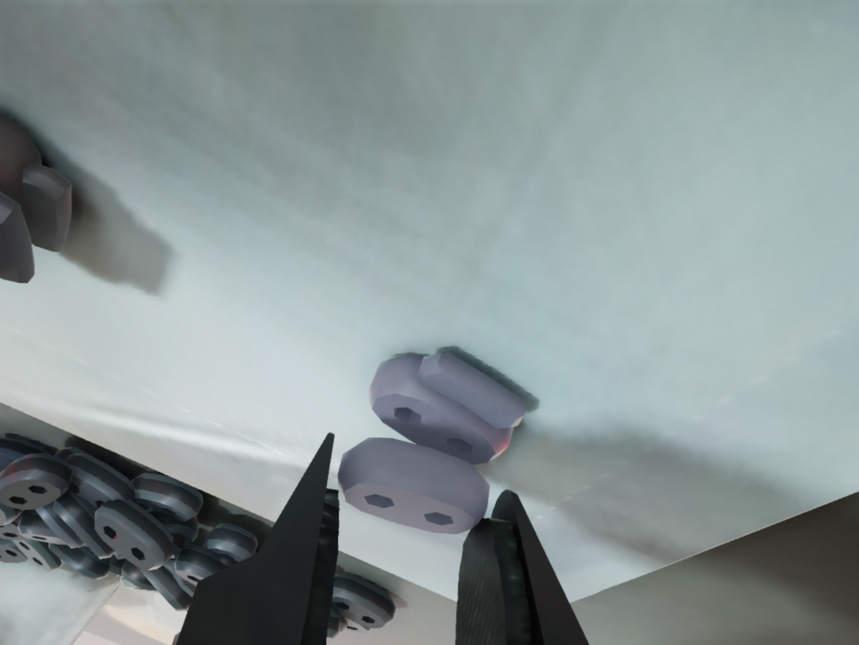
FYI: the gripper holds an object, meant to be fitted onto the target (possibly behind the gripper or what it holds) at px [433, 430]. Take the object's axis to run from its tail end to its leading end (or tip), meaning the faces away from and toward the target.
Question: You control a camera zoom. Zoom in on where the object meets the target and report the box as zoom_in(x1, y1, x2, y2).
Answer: zoom_in(300, 320, 550, 570)
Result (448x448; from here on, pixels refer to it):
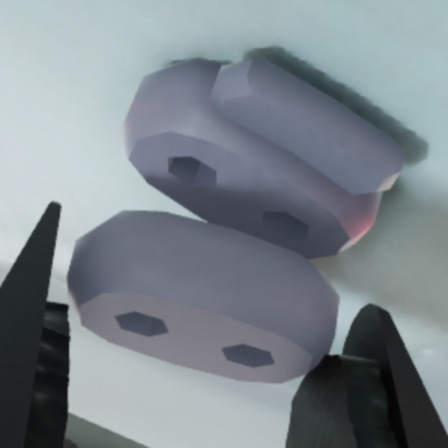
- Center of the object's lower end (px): [211, 258]
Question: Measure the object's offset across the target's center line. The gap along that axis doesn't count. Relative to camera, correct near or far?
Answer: Near
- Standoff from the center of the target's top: 3 mm
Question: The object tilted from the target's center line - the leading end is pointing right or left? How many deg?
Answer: 8 degrees left
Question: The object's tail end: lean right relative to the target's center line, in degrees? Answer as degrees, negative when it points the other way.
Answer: +8
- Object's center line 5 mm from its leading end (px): [200, 314]
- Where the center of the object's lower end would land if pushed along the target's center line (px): [220, 231]
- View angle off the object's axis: 64 degrees
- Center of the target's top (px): [238, 198]
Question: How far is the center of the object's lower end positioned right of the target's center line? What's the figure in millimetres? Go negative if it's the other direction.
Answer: -1
